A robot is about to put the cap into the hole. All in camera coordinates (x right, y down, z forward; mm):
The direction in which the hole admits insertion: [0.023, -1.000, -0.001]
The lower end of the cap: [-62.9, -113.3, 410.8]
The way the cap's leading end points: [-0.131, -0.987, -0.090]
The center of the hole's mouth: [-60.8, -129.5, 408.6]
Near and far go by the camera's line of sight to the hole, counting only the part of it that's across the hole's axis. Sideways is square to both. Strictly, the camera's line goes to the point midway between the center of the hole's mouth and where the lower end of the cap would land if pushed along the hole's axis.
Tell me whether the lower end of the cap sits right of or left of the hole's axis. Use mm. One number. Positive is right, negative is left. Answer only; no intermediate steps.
-1.3
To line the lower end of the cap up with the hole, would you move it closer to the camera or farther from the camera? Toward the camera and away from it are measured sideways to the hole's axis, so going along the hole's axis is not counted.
closer
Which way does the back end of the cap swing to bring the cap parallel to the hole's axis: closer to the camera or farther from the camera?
closer
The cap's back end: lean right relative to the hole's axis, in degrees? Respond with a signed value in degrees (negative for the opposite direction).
9.5
